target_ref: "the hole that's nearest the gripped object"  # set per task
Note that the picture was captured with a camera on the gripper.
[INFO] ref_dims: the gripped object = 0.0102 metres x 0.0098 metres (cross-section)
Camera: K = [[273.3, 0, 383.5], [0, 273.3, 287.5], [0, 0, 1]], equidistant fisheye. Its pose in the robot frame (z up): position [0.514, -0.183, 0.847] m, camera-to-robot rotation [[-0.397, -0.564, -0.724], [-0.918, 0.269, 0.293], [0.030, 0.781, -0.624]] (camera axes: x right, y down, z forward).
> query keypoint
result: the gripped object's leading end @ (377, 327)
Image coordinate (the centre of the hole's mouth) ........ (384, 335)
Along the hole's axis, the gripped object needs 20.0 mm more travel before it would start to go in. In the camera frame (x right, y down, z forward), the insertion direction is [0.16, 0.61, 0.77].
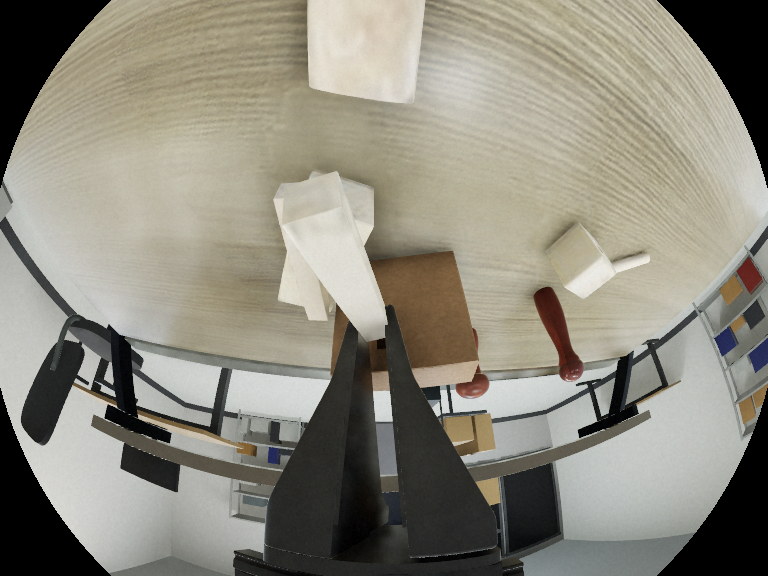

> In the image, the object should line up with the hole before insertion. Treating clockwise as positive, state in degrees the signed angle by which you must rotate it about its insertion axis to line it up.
+8°
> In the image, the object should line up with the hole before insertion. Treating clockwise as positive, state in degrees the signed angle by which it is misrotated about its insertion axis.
-8°
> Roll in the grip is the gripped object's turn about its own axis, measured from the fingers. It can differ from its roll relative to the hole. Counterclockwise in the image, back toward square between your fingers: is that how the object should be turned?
No
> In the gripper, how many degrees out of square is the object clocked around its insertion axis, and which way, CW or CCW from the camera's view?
8° CCW
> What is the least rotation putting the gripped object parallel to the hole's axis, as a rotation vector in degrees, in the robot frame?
[3, 12, 1]
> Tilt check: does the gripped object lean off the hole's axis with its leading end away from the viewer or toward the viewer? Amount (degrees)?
Away, 12 deg
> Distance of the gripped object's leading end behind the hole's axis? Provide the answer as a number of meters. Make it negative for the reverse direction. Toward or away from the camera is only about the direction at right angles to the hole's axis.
-0.0070
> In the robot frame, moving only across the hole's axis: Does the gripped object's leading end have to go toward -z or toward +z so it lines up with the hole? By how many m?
-z, 0.0072 m
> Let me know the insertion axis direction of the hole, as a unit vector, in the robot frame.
[-0.97, 0.24, 0.00]
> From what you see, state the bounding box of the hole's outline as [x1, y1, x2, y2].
[369, 321, 400, 349]
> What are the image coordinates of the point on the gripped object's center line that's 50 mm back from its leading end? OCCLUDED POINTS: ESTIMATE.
(340, 256)
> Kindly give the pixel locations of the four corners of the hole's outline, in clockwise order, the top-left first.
(369, 324), (398, 321), (400, 347), (369, 349)
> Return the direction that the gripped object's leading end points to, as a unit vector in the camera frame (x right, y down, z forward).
[0.14, 0.44, 0.89]
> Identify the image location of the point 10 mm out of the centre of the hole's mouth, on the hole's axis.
(380, 324)
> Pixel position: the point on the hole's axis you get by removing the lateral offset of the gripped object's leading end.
(376, 311)
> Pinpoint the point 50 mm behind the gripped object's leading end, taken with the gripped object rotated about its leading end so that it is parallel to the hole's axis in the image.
(339, 223)
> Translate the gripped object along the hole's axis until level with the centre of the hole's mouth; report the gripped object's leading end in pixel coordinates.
(385, 349)
